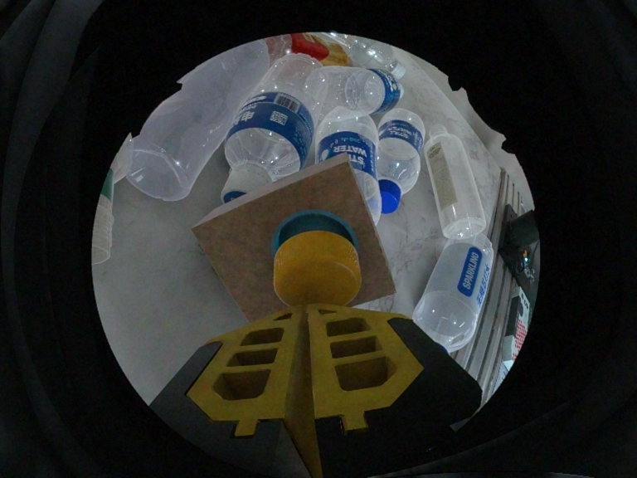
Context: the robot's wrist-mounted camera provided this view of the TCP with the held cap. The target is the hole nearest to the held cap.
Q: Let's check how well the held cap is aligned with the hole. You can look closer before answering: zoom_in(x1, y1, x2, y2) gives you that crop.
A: zoom_in(230, 180, 390, 340)
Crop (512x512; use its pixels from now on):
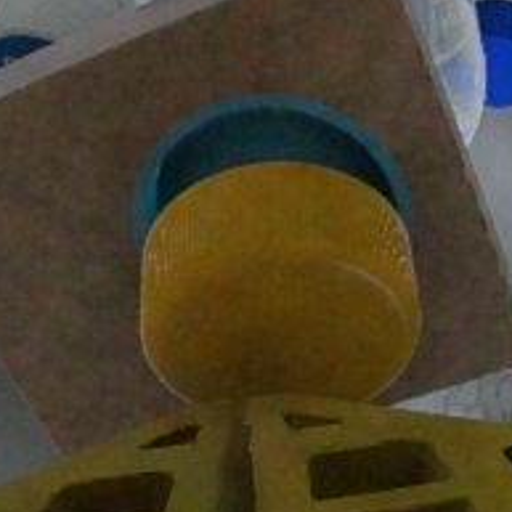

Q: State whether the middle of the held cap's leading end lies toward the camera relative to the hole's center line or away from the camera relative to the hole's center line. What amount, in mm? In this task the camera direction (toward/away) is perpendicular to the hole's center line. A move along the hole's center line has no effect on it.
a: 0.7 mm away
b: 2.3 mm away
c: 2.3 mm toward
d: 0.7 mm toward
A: c

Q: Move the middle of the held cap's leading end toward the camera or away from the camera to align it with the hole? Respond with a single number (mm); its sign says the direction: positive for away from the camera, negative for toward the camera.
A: +2.3

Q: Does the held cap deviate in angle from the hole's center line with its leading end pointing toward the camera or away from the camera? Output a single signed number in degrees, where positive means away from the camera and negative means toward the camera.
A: -13

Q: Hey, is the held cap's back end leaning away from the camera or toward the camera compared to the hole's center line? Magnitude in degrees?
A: 13 degrees away

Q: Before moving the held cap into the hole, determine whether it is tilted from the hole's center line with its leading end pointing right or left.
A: left

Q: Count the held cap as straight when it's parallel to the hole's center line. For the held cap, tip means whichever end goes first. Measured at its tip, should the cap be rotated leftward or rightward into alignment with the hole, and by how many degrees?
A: Rightward, 10°
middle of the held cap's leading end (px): (277, 267)
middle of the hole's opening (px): (270, 228)
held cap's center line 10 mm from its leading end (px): (281, 332)
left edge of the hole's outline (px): (145, 204)
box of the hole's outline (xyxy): [145, 108, 398, 336]
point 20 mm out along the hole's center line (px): (253, 311)

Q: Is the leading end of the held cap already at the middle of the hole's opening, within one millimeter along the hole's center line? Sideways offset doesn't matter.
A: no
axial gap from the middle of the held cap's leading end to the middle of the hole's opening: 13.6 mm
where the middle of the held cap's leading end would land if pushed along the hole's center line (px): (286, 214)
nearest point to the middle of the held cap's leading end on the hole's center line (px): (259, 282)
